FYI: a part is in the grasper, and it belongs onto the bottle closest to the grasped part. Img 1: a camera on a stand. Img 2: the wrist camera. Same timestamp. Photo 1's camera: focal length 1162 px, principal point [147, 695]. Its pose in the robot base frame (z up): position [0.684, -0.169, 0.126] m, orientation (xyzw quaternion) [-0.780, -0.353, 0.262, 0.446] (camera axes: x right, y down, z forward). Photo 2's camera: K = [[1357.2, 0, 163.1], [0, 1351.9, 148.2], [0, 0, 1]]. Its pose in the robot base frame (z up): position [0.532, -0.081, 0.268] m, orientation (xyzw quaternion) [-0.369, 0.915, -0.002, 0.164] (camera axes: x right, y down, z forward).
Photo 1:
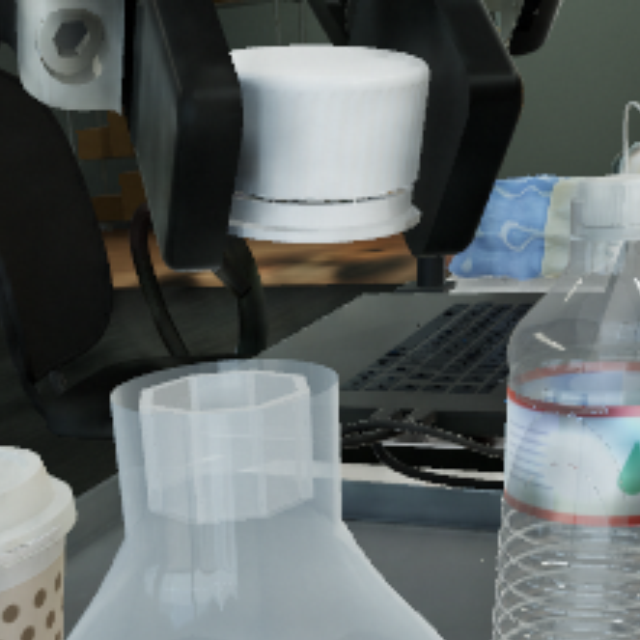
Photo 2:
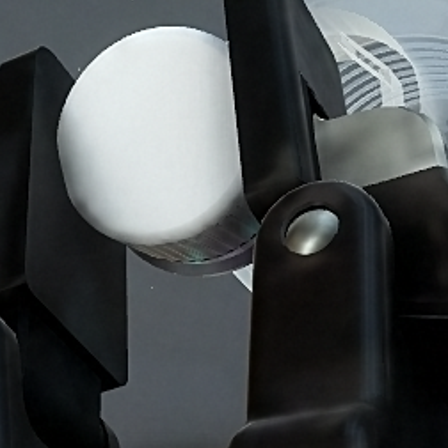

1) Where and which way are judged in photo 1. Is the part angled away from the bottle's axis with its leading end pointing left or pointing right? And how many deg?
5.5° left
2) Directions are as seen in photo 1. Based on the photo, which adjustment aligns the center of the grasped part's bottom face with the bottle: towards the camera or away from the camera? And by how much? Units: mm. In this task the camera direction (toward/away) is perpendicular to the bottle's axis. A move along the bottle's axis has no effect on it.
9 mm towards
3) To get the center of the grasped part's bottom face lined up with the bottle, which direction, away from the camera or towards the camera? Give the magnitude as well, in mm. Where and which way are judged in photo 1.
9 mm towards
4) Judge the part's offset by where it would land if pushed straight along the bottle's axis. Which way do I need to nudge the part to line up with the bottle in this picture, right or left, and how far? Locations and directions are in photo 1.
Left, 11 mm
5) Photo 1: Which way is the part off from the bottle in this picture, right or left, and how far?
Right, 11 mm
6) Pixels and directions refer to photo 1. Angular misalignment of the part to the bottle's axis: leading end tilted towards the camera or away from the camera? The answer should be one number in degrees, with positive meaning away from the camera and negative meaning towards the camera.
7.7
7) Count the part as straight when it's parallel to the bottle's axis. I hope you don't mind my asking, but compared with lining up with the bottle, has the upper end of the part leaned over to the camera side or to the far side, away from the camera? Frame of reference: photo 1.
Camera side
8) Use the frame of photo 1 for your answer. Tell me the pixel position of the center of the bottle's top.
[223, 390]
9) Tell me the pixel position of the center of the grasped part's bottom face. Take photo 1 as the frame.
[303, 215]
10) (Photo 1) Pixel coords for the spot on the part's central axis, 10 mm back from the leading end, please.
[309, 123]
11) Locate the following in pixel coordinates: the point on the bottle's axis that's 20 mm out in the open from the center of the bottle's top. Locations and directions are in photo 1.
[211, 212]
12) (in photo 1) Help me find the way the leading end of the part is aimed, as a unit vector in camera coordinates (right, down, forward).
[0.01, 0.81, 0.59]
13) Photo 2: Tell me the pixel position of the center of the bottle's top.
[317, 108]
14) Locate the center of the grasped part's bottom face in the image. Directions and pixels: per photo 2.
[207, 166]
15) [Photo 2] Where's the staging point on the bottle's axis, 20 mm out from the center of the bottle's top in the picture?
[284, 83]
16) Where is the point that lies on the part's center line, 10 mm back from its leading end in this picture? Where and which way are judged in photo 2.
[176, 145]
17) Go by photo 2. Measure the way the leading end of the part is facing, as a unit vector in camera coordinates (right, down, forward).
[0.39, 0.25, 0.89]
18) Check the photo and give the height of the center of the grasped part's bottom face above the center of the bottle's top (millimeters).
18
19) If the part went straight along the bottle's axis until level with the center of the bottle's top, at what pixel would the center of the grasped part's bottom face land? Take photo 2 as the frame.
[243, 181]
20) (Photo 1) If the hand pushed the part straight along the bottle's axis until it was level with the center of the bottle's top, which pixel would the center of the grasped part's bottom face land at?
[308, 367]
